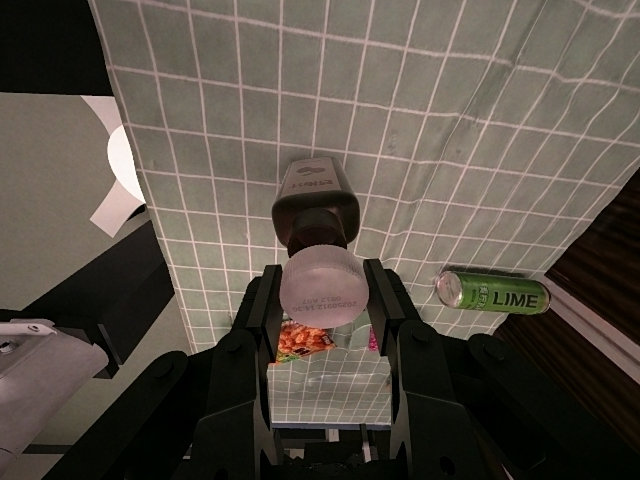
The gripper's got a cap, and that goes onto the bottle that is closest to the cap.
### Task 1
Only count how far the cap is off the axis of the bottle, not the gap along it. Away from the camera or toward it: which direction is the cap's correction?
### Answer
Toward the camera.
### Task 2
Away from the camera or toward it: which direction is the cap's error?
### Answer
Away from the camera.
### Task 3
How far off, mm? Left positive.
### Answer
-2.6 mm
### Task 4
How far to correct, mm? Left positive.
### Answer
2.6 mm
